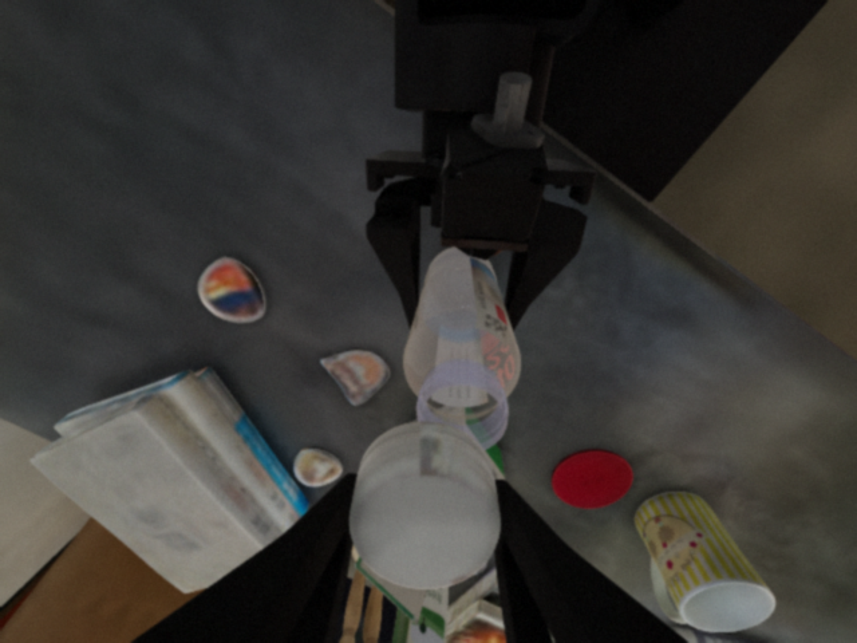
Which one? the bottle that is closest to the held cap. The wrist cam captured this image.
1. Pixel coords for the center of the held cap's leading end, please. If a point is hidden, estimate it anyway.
(425, 479)

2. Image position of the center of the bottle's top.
(462, 421)

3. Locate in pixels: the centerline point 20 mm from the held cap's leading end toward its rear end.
(424, 532)

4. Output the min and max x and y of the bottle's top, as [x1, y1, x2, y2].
[417, 382, 507, 455]

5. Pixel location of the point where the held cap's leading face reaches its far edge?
(424, 535)

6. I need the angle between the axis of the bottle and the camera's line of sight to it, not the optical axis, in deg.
40 deg

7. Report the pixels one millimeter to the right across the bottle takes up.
2.6

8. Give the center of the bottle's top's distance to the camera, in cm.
14.0 cm

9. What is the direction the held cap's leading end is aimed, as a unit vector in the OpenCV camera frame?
[0.01, -0.23, 0.97]

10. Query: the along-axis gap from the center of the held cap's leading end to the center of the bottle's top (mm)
29 mm

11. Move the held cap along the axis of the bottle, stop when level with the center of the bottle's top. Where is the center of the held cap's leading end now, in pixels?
(432, 419)

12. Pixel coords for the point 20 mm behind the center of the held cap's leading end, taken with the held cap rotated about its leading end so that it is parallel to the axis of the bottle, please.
(419, 542)

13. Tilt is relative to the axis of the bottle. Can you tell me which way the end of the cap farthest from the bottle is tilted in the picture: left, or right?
Right

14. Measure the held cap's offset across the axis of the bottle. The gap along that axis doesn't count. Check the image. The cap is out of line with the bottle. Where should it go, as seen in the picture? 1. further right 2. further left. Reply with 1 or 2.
1

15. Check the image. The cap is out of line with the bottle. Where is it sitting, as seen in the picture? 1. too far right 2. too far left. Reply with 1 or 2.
2

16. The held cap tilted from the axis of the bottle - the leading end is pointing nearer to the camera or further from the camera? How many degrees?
further, 10 deg

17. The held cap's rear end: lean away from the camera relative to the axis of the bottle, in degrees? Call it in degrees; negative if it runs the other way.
-10
